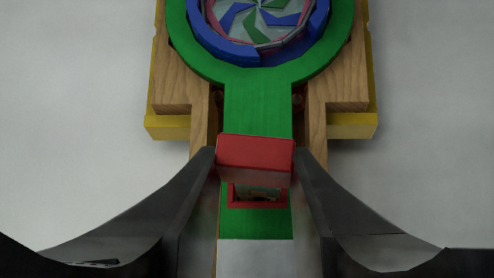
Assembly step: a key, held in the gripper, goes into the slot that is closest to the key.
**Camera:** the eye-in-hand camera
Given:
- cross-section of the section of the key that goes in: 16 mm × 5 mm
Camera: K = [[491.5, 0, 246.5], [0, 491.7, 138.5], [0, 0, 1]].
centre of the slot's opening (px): (257, 192)
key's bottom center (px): (259, 191)
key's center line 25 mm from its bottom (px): (257, 175)
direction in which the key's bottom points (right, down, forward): [0.05, 0.31, 0.95]
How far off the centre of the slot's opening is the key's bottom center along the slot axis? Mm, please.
Hard to tell from nearly end-on: about 0 to 13 mm. A look from the side would help.
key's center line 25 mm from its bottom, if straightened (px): (256, 172)
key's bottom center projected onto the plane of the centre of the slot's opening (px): (259, 193)
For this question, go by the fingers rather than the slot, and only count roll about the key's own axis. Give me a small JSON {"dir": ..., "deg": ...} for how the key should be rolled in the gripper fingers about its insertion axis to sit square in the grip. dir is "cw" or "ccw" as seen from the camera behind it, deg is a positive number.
{"dir": "ccw", "deg": 5}
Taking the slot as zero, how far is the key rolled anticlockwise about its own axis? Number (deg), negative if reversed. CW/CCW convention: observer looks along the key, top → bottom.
-6
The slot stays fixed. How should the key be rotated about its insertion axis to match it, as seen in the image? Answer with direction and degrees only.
counterclockwise 6 degrees
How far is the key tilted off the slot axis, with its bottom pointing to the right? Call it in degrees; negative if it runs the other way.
-1
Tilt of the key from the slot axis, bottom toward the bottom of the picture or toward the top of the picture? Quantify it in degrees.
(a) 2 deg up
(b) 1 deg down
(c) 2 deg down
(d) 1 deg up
a
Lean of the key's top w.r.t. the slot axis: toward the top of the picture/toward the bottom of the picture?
down
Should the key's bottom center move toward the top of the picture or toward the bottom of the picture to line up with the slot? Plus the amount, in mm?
0.1 mm up
